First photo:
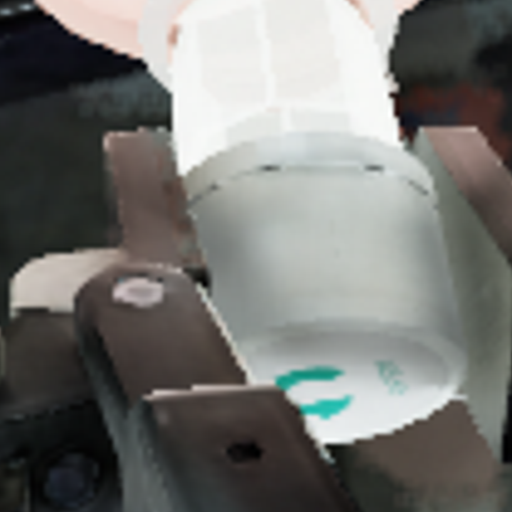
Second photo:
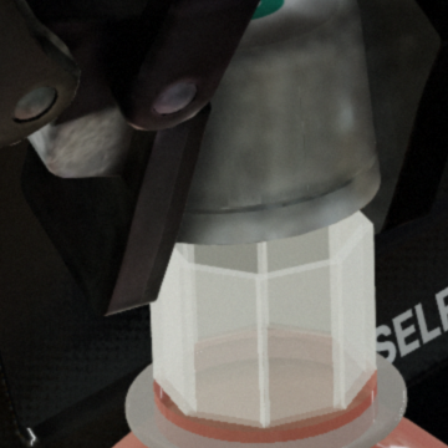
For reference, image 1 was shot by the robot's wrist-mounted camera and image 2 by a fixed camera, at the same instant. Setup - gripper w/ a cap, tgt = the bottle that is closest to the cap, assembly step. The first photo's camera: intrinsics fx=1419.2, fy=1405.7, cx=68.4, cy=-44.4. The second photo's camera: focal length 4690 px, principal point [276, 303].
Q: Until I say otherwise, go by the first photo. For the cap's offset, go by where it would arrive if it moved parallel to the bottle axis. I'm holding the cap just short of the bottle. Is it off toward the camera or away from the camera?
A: It's off away from the camera.
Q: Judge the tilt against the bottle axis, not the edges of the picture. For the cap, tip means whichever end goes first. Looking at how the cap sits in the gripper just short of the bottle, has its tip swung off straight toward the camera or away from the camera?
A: Its tip has swung 4.4° toward the camera.
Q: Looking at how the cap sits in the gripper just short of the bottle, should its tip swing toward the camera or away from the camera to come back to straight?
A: Its tip should swing 4.4° away from the camera.
